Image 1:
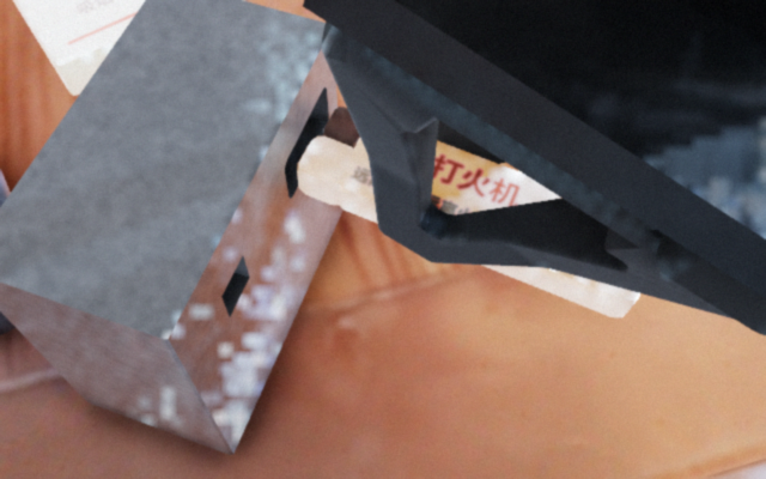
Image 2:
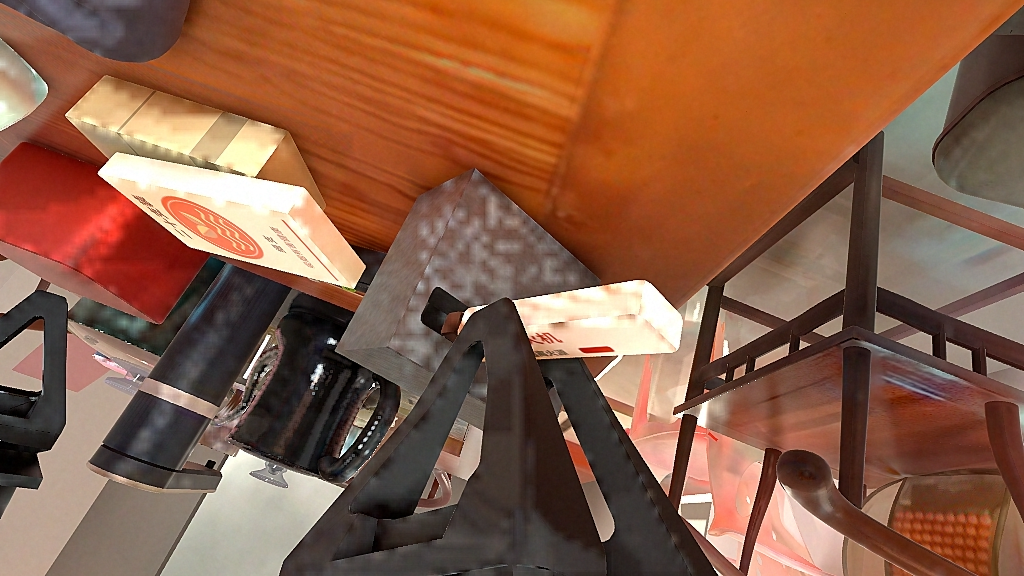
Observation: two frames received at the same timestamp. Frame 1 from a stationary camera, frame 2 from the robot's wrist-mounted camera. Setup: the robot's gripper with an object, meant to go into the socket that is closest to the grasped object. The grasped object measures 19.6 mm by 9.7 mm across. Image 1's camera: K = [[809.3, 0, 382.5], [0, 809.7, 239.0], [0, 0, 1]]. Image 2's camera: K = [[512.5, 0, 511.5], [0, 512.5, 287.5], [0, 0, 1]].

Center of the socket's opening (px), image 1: (308, 143)
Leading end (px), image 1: (313, 145)
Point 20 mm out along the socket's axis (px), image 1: (393, 168)
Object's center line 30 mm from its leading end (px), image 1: (444, 196)
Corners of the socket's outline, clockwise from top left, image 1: (326, 83), (329, 122), (289, 202), (283, 166)
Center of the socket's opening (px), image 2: (454, 320)
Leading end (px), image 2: (462, 337)
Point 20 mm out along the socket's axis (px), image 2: (491, 315)
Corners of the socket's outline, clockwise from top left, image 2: (435, 284), (487, 320), (473, 355), (418, 320)
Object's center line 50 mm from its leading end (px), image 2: (585, 324)
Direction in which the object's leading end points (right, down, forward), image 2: [-0.70, 0.13, 0.70]
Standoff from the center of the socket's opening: 3.0 mm
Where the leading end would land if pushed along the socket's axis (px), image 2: (456, 337)
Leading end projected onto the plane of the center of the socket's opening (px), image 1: (300, 141)
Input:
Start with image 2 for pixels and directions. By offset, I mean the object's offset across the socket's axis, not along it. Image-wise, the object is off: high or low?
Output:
Low
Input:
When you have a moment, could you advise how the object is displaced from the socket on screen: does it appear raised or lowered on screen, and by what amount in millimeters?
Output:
Lowered, 5.7 mm
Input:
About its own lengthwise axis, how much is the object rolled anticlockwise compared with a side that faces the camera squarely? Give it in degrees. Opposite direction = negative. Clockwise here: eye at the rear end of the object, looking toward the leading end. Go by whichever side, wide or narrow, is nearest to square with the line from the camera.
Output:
-32
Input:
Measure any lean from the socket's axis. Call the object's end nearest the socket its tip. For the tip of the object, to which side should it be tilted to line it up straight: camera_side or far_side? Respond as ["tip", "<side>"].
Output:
["tip", "far_side"]
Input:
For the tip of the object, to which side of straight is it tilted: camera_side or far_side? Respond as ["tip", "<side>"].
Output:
["tip", "camera_side"]
